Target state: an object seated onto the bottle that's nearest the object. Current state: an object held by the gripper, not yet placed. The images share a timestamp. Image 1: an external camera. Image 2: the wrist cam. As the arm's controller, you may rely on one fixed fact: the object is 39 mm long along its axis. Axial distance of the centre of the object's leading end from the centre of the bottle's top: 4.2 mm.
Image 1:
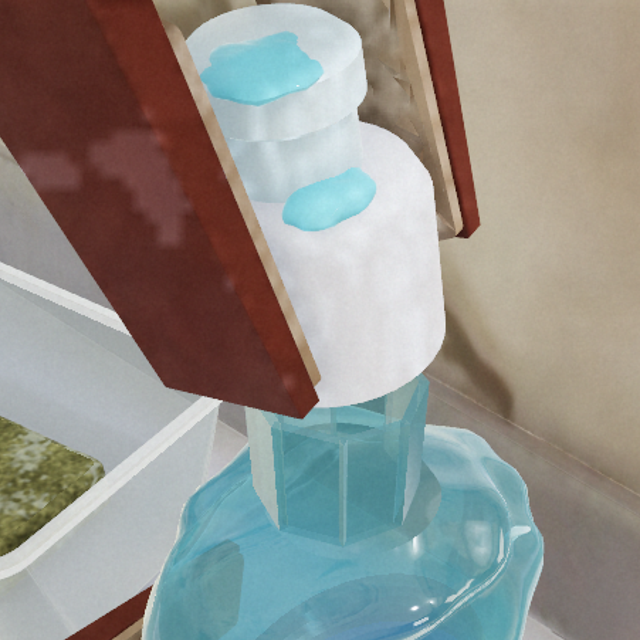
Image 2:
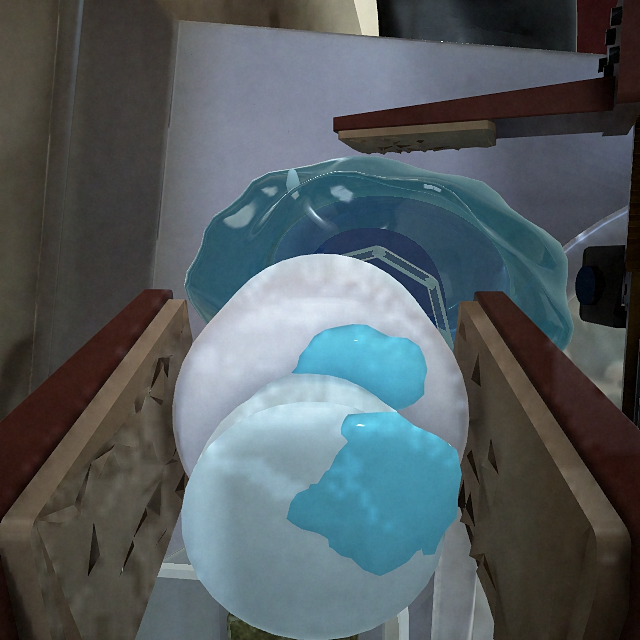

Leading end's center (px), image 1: (335, 330)
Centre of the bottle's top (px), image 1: (338, 382)
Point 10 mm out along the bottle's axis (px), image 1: (337, 321)
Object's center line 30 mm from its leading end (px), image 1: (290, 115)
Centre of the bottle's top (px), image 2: (362, 335)
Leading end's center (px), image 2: (322, 366)
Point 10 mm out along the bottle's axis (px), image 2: (355, 346)
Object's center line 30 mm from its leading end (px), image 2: (317, 468)
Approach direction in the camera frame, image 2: [0.16, -0.11, 0.98]
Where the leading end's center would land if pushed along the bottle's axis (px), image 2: (327, 361)
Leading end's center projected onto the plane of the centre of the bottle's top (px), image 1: (335, 354)

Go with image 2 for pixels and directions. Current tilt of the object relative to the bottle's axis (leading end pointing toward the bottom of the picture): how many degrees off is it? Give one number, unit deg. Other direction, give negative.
-6

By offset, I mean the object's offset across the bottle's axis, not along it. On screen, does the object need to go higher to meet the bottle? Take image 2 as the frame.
Yes

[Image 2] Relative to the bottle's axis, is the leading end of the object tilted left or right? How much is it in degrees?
Left, 8°

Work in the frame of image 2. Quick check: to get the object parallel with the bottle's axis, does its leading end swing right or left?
Right
